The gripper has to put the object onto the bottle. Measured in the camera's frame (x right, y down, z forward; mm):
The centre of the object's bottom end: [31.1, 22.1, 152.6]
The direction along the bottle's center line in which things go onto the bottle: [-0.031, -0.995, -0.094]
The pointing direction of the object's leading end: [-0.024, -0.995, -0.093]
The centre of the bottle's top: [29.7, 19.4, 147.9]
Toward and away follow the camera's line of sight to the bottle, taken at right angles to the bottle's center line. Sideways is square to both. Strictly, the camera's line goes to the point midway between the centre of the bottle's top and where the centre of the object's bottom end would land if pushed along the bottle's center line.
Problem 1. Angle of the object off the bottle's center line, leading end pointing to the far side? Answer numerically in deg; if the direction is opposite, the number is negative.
0
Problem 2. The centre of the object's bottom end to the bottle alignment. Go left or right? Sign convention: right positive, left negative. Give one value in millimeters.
-0.4
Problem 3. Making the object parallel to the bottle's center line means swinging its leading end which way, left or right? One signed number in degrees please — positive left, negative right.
0
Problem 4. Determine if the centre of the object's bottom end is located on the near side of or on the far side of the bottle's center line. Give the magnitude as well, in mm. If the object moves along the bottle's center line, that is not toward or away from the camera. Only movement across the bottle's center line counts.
4.6 mm to the far side
